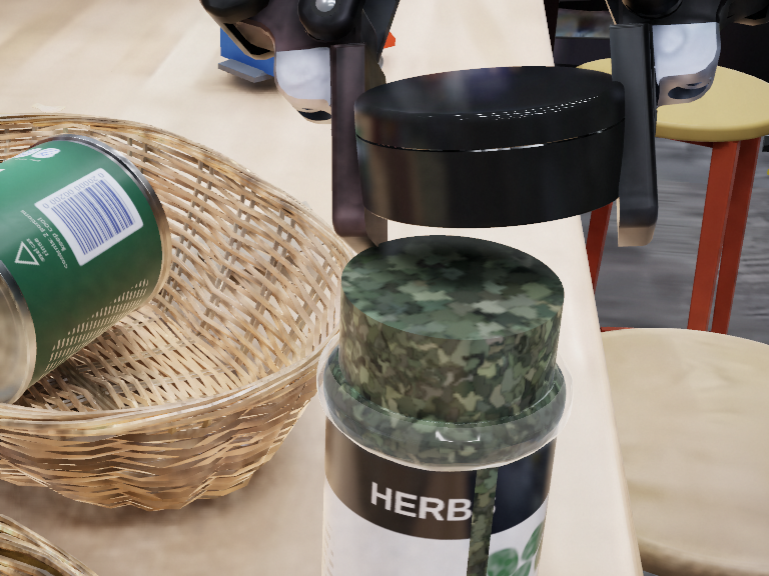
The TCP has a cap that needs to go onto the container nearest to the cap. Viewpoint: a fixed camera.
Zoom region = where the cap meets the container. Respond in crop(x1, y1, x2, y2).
crop(290, 0, 740, 450)
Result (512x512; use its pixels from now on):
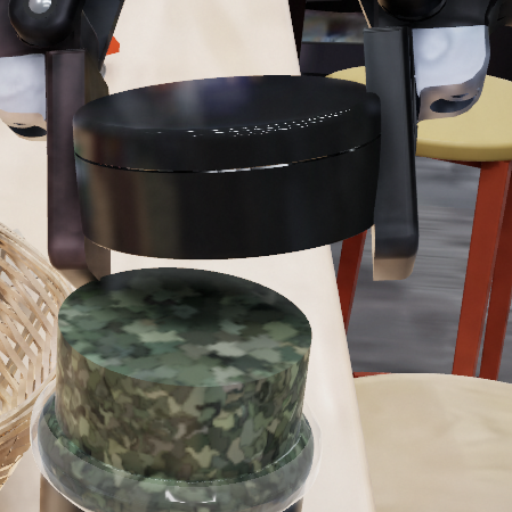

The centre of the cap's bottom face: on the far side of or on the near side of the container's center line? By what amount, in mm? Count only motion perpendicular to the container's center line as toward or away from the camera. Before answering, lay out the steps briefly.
Leading end at (230, 217), container at (184, 322)
Gap along the axis ≈ 13.5 mm
Pushed straight on, it lands at (223, 289)
Its miss has a component of 35.4 px to the far side
Scale that way ≈ 2.7 px/mm
Offset = 35.4 / 2.7 = 13.1 mm
Answer: 13.1 mm to the far side

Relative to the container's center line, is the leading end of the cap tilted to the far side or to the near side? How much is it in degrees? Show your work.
Leading end at (230, 217)
10 mm back along its center line: (227, 158)
If it were straight, that would be at (236, 161)
The difference has a component of 3.1 px to the far side
At about 2.17 px/mm, that's 3.1 / 2.17 = 1.4 mm
Its top leans asin(1.4 / 10) = 8° that way, so its leading end points to the near side
Answer: 8° to the near side

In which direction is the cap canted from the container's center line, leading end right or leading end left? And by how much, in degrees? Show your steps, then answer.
Leading end at (230, 217)
10 mm back along its center line: (227, 158)
If it were straight, that would be at (236, 161)
The difference has a component of 8.7 px left
At about 6.15 px/mm, that's 8.7 / 6.15 = 1.4 mm
Its top leans asin(1.4 / 10) = 8° that way, so its leading end points right
Answer: 8° right

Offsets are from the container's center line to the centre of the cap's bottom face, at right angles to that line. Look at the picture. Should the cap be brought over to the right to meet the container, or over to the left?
left
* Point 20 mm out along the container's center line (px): (193, 208)
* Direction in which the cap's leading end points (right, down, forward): [0.08, 0.94, 0.33]
